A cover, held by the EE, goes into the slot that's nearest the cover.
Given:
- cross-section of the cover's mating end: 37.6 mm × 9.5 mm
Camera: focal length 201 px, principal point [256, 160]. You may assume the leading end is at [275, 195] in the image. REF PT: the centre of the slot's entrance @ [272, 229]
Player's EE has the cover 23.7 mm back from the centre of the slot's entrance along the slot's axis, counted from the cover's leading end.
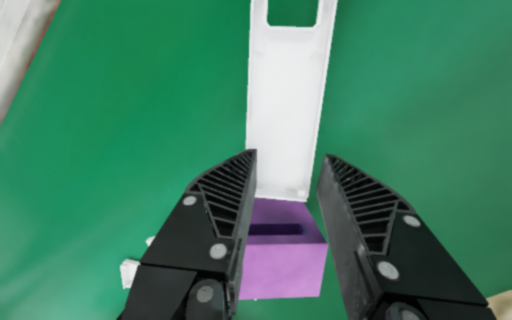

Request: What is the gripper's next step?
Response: Roll the cover 10 degrees counterclockwise, as seen from its rear end. Then slide it straight in.
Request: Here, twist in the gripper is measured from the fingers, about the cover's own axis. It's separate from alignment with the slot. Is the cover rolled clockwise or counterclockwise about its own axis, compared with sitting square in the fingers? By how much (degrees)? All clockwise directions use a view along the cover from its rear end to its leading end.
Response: 0 degrees
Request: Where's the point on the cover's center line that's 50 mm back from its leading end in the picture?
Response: [283, 108]
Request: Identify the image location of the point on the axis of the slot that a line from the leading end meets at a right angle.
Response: [275, 195]
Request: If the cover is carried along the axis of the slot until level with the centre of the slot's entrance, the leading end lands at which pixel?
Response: [272, 229]
